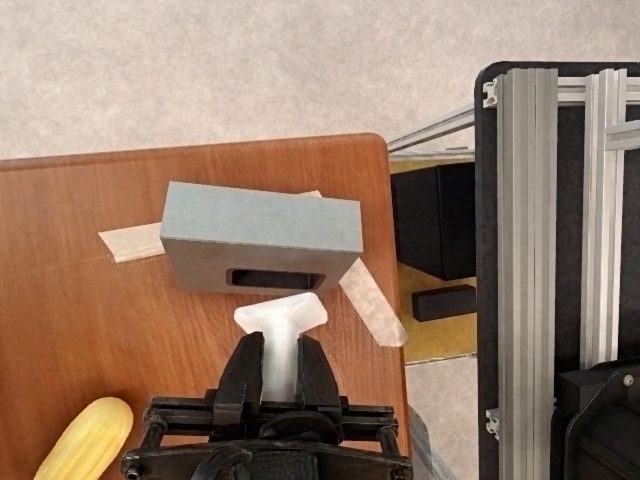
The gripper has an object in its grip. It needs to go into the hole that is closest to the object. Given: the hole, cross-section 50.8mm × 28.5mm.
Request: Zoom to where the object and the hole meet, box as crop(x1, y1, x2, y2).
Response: crop(210, 230, 410, 430)
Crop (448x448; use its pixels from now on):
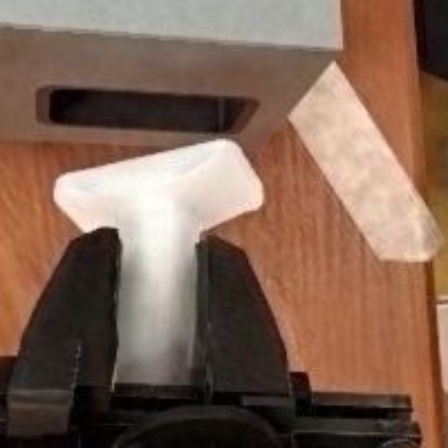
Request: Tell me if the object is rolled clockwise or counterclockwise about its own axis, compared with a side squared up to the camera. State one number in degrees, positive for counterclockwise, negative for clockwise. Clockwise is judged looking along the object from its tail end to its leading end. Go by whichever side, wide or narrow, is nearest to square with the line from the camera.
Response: 24
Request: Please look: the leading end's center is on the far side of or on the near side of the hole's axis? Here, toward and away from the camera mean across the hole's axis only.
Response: Near side
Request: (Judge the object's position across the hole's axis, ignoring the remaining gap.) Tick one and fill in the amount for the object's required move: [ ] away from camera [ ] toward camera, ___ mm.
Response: Away from camera, 7 mm
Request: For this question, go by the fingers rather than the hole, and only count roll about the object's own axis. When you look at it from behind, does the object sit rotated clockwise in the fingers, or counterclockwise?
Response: counterclockwise
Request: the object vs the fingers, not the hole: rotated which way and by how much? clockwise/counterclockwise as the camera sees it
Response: counterclockwise, 27°
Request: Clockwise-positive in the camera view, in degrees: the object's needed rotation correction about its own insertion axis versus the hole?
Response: 31°
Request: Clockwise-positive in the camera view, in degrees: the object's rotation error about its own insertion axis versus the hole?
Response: -31°
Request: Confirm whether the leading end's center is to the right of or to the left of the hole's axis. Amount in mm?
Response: Right, 4 mm
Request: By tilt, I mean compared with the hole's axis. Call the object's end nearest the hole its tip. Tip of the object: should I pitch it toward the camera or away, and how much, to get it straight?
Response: Toward, 18°
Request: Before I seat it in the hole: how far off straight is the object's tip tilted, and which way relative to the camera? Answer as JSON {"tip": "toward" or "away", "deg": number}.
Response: {"tip": "away", "deg": 18}
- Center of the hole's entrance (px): (146, 112)
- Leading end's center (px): (160, 183)
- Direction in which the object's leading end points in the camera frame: [-0.03, -0.73, 0.68]
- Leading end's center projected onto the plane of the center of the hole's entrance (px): (162, 103)
